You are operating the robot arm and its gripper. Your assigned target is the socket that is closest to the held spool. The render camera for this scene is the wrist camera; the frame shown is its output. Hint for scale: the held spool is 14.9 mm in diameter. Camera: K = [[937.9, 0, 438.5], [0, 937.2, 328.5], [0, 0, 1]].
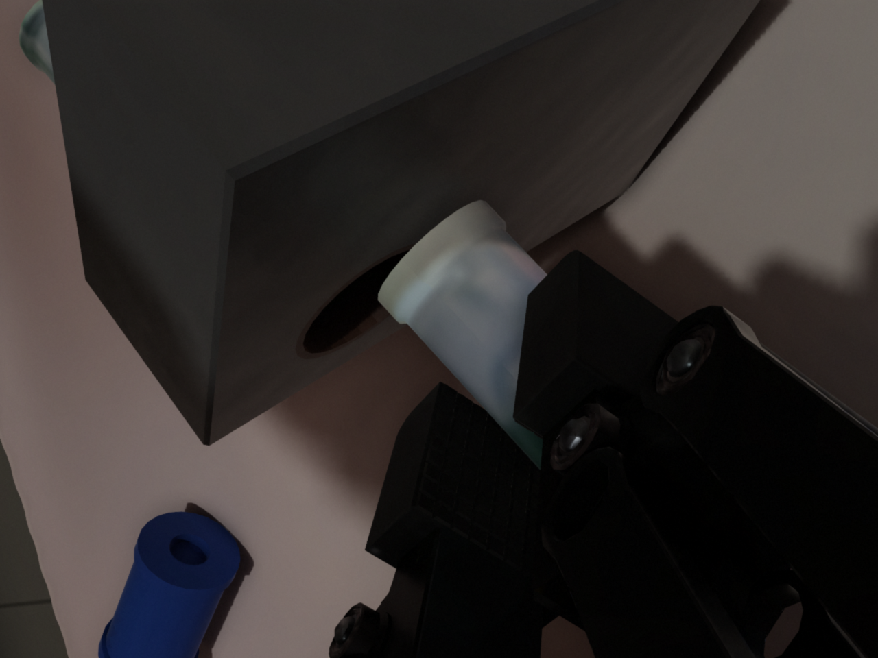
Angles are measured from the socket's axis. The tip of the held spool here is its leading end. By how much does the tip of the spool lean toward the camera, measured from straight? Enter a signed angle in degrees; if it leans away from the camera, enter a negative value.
4°
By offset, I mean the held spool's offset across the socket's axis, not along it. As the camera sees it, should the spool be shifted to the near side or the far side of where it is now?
the far side
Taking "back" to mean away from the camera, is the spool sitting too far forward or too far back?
too far forward
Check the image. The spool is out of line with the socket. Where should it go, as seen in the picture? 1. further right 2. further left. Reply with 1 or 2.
2
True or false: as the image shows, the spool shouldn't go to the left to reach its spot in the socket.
False
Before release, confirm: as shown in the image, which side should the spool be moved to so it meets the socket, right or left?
Left
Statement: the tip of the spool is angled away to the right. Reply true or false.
false
